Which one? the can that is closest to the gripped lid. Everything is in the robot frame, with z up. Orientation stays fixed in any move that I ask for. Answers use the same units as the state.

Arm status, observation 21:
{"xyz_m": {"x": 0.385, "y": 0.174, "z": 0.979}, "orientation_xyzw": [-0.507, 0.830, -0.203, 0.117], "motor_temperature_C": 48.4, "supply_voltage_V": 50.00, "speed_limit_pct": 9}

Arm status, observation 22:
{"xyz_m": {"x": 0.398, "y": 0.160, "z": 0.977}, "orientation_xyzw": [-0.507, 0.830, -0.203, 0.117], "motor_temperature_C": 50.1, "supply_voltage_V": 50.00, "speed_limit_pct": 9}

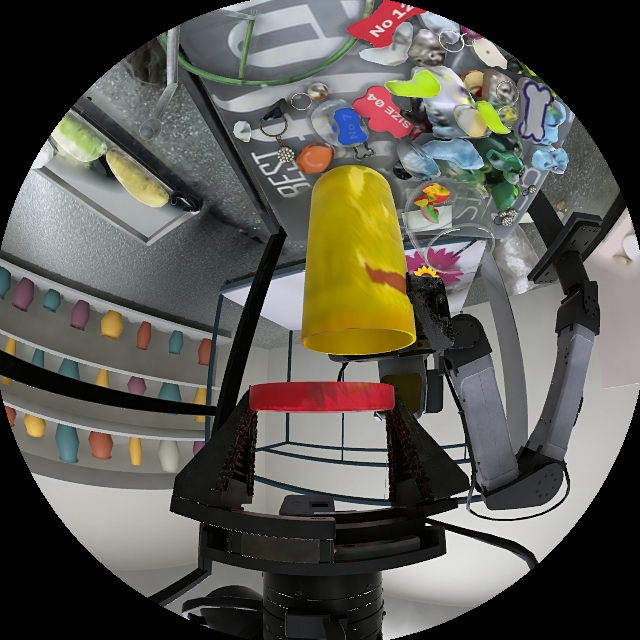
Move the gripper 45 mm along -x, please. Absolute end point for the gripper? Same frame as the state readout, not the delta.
{"x": 0.353, "y": 0.160, "z": 0.977}
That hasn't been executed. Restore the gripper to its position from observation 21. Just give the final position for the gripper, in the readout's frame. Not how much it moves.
{"x": 0.385, "y": 0.174, "z": 0.979}
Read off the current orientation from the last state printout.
[-0.507, 0.830, -0.203, 0.117]
